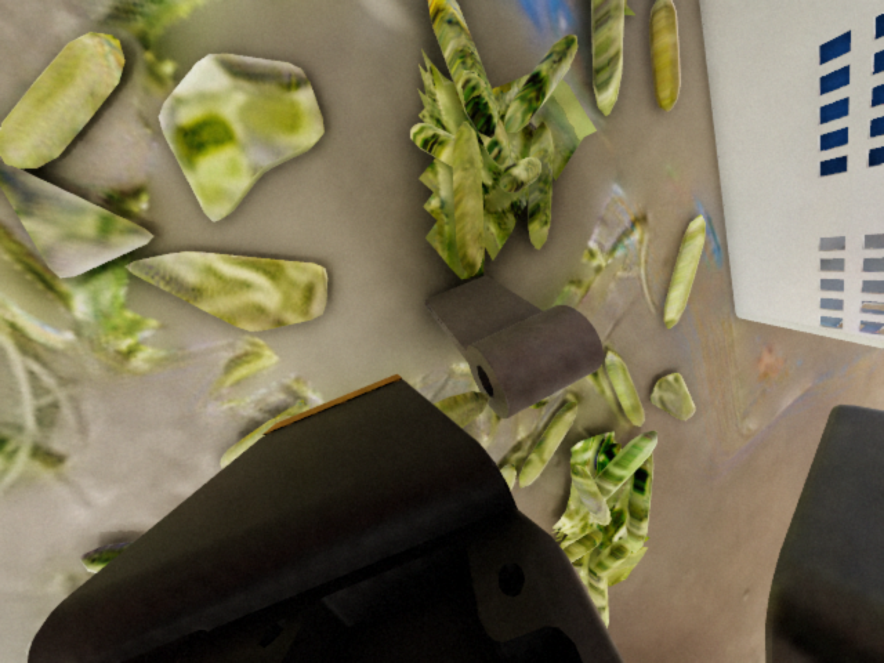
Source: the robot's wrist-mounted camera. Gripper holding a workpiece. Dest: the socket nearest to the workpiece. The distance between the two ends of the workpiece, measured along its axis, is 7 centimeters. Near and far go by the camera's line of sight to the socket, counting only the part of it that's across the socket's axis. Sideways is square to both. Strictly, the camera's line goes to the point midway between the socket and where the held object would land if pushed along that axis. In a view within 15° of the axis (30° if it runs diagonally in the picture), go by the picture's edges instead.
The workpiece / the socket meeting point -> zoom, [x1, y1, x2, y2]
[410, 350, 550, 490]
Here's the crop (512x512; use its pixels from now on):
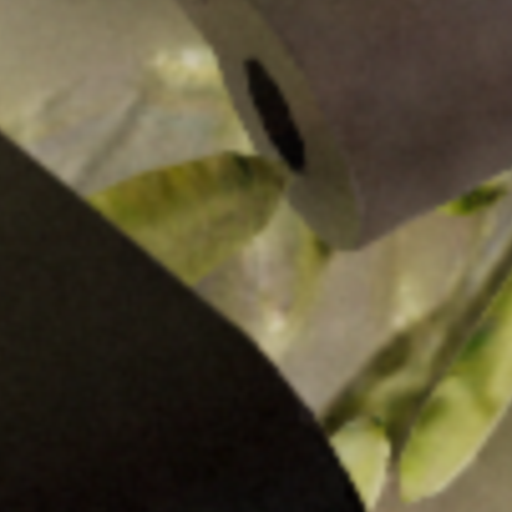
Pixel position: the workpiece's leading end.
(288, 169)
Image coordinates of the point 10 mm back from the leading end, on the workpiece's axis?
(202, 210)
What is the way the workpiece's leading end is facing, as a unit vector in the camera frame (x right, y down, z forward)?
[0.91, -0.40, 0.12]
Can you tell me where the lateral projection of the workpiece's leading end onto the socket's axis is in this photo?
(265, 121)
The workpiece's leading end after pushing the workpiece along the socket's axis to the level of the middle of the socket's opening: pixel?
(298, 164)
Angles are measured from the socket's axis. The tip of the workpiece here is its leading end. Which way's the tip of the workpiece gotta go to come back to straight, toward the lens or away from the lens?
Away
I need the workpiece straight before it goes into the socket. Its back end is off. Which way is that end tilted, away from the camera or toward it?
Away from the camera.
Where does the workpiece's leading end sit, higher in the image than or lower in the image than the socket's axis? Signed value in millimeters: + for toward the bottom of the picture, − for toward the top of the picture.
5.4
